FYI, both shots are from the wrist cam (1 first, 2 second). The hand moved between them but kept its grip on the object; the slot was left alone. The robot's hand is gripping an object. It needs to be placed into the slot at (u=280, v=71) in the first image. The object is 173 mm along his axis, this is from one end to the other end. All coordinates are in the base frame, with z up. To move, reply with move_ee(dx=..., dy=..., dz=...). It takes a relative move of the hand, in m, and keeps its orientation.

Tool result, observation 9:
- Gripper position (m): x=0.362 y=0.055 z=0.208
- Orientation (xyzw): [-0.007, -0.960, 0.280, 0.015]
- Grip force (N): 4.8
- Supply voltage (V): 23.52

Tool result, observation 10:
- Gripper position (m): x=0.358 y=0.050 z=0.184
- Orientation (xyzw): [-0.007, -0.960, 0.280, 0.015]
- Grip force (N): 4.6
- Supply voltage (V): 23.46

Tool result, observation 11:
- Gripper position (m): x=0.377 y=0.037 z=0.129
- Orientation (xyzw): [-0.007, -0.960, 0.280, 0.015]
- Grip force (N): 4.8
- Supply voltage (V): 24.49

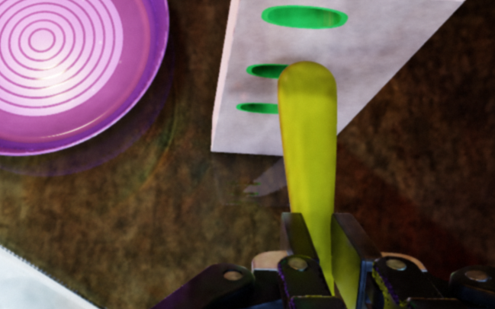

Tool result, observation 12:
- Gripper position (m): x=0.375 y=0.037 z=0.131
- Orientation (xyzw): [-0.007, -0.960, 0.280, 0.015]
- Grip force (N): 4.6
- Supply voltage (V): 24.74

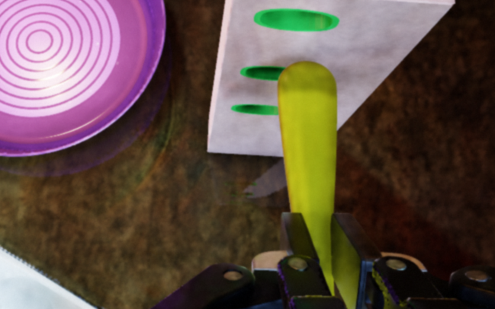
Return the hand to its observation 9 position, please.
move_ee(dx=-0.013, dy=0.018, dz=0.077)
